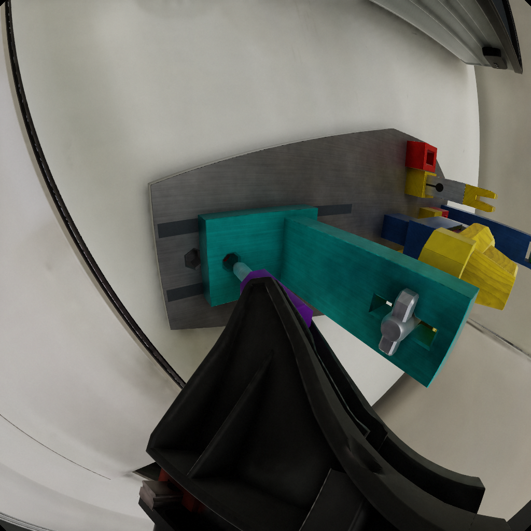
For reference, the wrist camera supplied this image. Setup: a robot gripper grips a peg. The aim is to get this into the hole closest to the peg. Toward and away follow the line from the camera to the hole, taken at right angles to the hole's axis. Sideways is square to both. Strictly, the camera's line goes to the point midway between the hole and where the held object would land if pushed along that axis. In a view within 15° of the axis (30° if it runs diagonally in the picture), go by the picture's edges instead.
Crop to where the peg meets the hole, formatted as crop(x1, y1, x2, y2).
crop(180, 220, 280, 320)
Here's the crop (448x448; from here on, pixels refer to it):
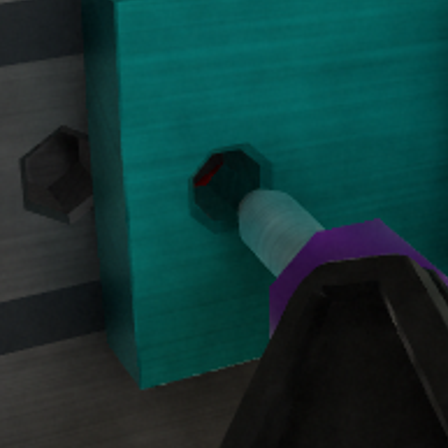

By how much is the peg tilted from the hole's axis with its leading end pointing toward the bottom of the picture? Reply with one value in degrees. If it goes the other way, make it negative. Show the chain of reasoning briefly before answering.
Leading end at x=256, y=207
10 mm back along its center line: x=290, y=242
If it were straight, that would be at x=293, y=238
The difference has a component of 5.0 px toward the bottom of the picture
At about 8.45 px/mm, that's 5.0 / 8.45 = 0.6 mm
Its rear end leans asin(0.6 / 10) = 3° that way, so its leading end points toward the top of the picture
So: -3

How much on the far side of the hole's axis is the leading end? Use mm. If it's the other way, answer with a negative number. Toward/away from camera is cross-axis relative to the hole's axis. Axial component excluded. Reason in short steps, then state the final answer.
Leading end at x=256, y=207, hole at x=231, y=188
Gap along the axis ≈ 2.1 mm
Pushed straight in, it lands at x=248, y=201
Its miss has a component of 21.8 px further from the camera
Scale that way ≈ 6.61 px/mm
Offset = 21.8 / 6.61 = 3.3 mm
So: +3.3

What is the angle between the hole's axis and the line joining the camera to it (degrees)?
33°

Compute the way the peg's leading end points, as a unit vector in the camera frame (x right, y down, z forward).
[-0.49, -0.41, 0.77]
